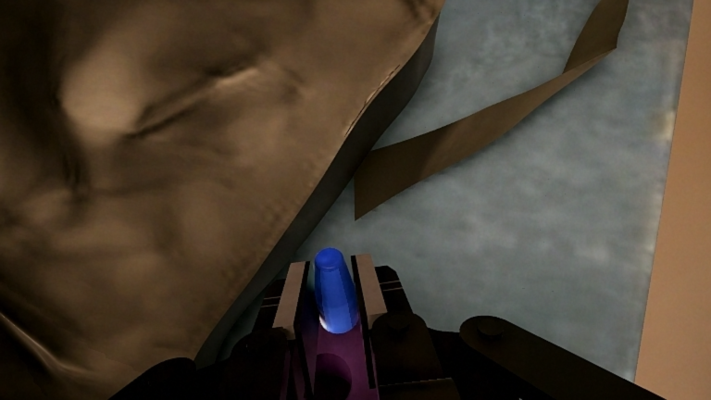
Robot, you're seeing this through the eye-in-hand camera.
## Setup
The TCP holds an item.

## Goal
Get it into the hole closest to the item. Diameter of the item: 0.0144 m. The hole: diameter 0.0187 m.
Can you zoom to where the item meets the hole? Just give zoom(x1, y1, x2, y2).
zoom(210, 150, 460, 400)
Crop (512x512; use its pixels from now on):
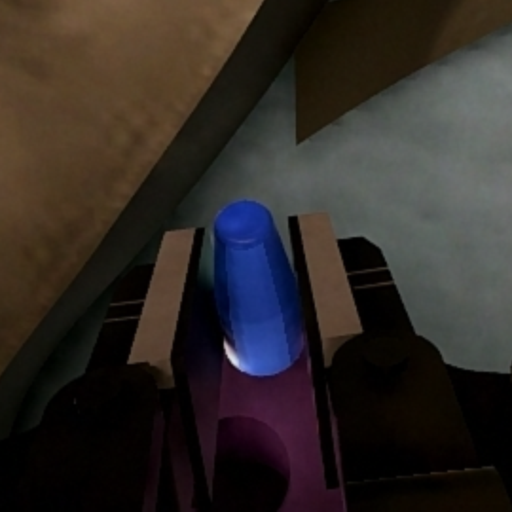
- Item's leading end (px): (264, 338)
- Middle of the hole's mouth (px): (233, 472)
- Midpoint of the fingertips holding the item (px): (255, 293)
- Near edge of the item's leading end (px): (275, 375)
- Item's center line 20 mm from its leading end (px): (252, 273)
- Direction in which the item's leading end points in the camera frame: [0.07, 0.75, 0.66]
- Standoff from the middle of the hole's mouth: 6.2 mm
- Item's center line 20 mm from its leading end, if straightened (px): (252, 274)
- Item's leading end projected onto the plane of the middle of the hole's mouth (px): (268, 356)
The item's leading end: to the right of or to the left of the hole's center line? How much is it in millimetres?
10.6 mm right
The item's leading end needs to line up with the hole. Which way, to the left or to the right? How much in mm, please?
10.6 mm left
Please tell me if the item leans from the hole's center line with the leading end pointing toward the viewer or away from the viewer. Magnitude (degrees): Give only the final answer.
0°
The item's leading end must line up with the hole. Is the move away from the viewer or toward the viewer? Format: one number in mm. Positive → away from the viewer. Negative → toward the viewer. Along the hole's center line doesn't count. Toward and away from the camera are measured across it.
-18.1
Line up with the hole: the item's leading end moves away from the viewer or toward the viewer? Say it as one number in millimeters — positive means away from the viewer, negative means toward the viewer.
-18.1
